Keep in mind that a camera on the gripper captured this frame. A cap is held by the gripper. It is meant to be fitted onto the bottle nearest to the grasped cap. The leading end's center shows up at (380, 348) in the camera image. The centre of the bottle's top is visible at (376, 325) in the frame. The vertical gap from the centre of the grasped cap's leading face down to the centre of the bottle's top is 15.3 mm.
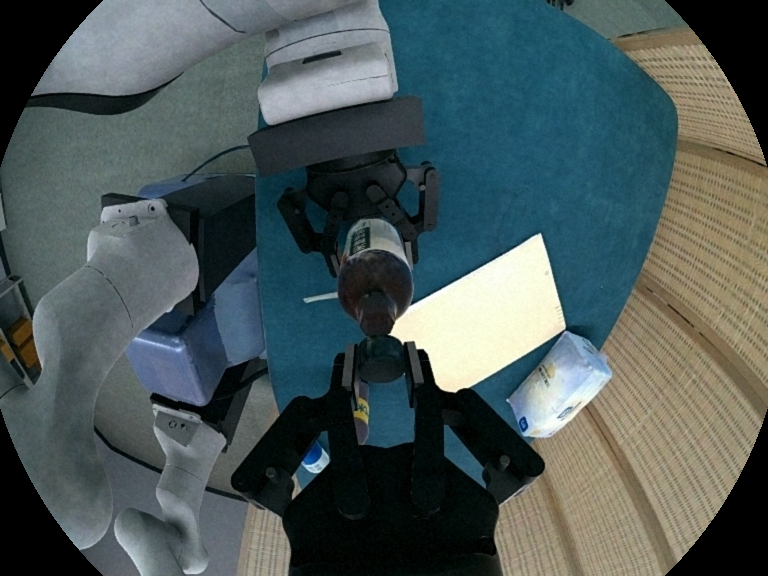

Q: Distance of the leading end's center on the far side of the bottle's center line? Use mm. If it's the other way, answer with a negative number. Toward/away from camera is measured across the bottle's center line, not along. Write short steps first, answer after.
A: Leading end at (380, 348), bottle at (376, 325)
Gap along the axis ≈ 15.3 mm
Pushed straight on, it lands at (379, 334)
Its miss has a component of 9.3 px to the far side
Scale that way ≈ 1.14 px/mm
Offset = 9.3 / 1.14 = 8.2 mm
Final answer: 8.2

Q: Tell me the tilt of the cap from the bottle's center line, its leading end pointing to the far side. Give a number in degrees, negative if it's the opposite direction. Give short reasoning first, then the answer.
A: Leading end at (380, 348)
10 mm back along its center line: (381, 360)
If it were straight, that would be at (381, 359)
The difference has a component of 2.1 px to the far side
At about 1.13 px/mm, that's 2.1 / 1.13 = 1.9 mm
Its tail end leans asin(1.9 / 10) = 11° that way, so its leading end points to the near side
Final answer: -11
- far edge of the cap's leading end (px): (381, 361)
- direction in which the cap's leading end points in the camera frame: [-0.06, -0.63, 0.77]
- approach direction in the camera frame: [-0.05, -0.48, 0.87]
